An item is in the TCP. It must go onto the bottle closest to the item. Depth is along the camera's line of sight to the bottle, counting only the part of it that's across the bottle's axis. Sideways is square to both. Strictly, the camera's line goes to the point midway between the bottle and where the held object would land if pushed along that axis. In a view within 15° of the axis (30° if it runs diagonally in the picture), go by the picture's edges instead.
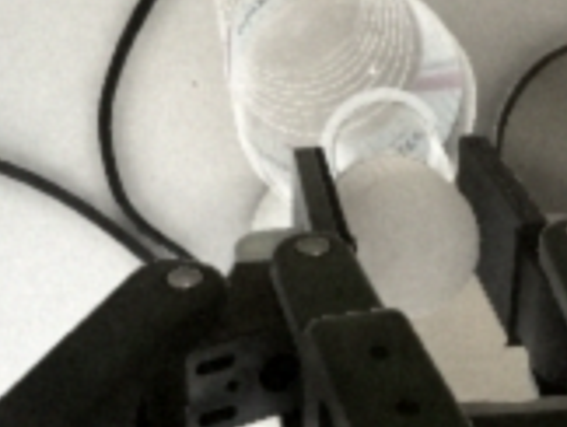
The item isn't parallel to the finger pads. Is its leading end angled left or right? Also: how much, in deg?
0°

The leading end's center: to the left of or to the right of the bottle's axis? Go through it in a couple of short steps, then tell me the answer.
Leading end at (387, 220), bottle at (399, 178)
Gap along the axis ≈ 11.9 mm
Pushed straight on, it lands at (374, 195)
Its miss has a component of 29.8 px left
Scale that way ≈ 4.76 px/mm
Offset = 29.8 / 4.76 = 6.3 mm
=> left

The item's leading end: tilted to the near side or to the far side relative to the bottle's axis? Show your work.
If it were straight, the item would be seen about 30° from end-on
It's seen about 19° from end-on
Its tail end leans 30 - 19 = 11° to the near side, so its leading end points to the far side
=> far side

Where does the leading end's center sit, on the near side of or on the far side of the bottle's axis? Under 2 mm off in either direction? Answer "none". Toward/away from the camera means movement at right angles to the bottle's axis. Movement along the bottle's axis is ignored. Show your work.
Leading end at (387, 220), bottle at (399, 178)
Gap along the axis ≈ 11.9 mm
Pushed straight on, it lands at (374, 195)
Its miss has a component of 2.2 px to the far side
Scale that way ≈ 4.28 px/mm
Offset = 2.2 / 4.28 = 0.5 mm
=> none

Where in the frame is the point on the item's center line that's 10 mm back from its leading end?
(398, 234)

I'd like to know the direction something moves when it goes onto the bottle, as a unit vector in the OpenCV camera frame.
[-0.13, -0.26, 0.96]
